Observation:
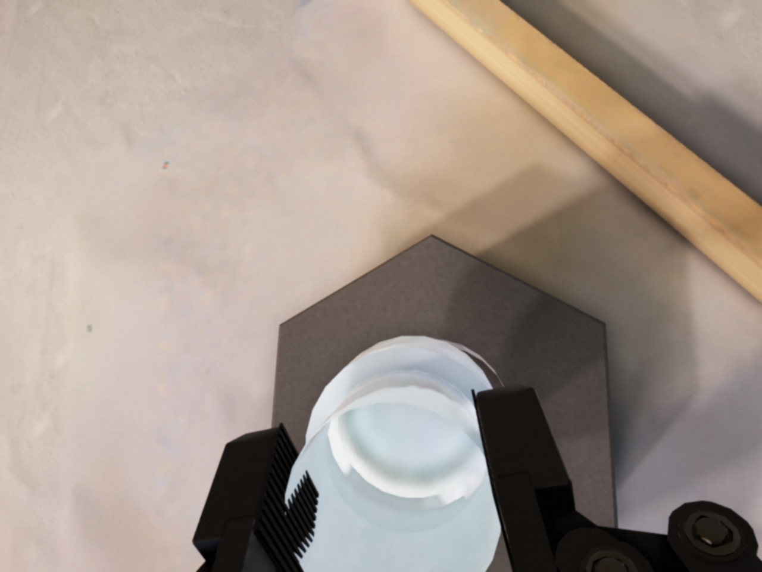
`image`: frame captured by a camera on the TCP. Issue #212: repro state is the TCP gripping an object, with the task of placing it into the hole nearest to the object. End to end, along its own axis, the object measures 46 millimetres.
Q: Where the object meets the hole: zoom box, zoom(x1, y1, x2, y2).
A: zoom(290, 250, 600, 560)
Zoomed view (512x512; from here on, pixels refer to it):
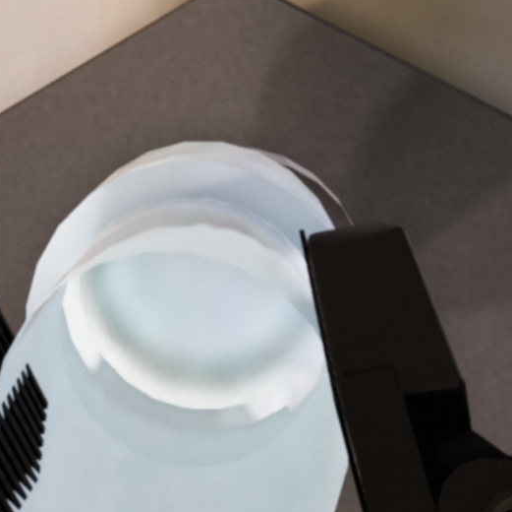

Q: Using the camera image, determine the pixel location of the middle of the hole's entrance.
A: (229, 282)

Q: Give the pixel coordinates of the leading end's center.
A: (202, 282)

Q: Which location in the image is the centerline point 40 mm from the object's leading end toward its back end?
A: (170, 412)

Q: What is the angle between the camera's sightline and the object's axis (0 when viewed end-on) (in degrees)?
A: 17 degrees

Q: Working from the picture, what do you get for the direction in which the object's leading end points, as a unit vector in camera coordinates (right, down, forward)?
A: [0.13, -0.04, 0.99]

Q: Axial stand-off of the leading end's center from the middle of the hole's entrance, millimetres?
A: Unclear when looking along the axis: roughly 15 to 30 mm. A side view would help.

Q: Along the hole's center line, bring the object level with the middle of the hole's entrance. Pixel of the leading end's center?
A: (230, 281)

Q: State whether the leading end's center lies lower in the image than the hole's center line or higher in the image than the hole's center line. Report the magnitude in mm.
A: Higher, 0.2 mm

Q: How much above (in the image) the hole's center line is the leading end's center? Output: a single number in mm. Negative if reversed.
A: +0.2

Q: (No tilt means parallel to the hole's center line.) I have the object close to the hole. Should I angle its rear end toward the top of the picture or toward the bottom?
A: Top

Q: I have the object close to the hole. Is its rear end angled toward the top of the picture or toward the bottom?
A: Bottom
